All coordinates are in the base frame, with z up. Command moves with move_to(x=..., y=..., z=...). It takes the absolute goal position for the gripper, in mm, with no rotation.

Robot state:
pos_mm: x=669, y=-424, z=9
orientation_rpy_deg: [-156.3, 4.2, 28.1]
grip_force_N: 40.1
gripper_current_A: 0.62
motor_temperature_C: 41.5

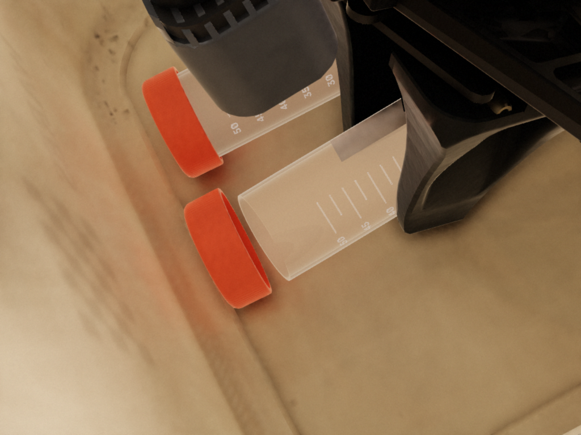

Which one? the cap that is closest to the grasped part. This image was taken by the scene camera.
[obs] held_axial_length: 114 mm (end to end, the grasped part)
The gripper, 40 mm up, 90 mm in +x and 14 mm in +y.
move_to(x=759, y=-410, z=49)
